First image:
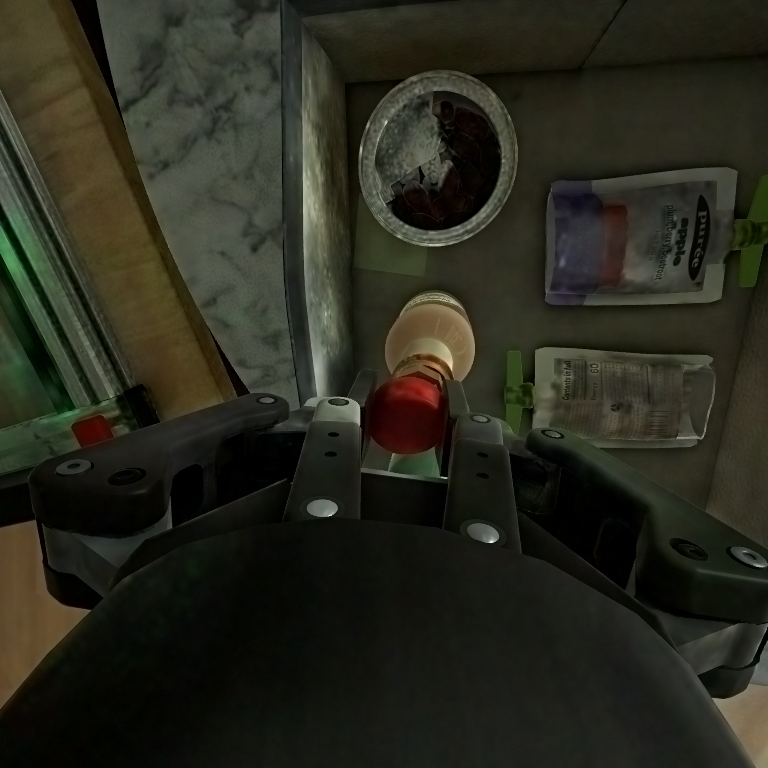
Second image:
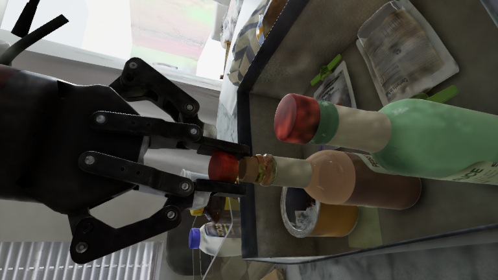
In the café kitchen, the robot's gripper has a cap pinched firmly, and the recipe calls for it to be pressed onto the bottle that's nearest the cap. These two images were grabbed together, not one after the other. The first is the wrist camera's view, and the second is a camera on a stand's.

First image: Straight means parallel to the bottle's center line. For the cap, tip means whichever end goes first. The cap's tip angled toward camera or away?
toward
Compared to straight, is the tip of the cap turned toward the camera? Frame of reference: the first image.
Yes
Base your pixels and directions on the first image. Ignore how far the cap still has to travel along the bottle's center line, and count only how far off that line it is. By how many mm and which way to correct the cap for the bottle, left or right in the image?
2.6 mm right
